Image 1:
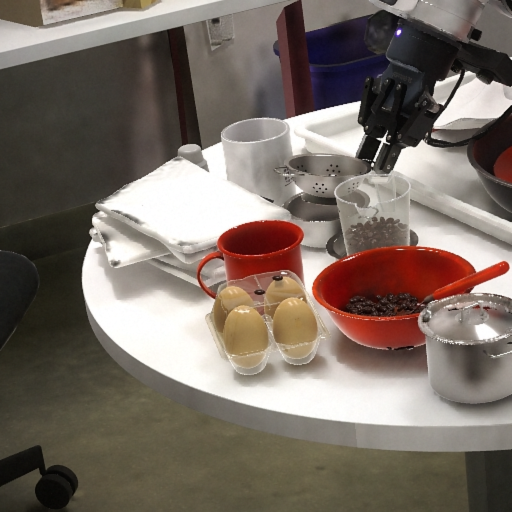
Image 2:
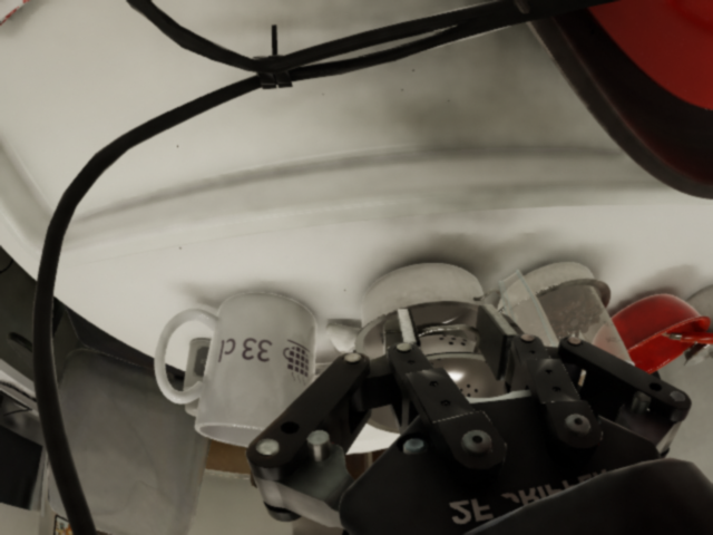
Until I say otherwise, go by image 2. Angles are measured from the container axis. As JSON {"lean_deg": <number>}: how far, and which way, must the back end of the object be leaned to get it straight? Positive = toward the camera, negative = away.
{"lean_deg": -11}
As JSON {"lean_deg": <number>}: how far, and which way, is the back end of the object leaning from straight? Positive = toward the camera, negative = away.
{"lean_deg": 11}
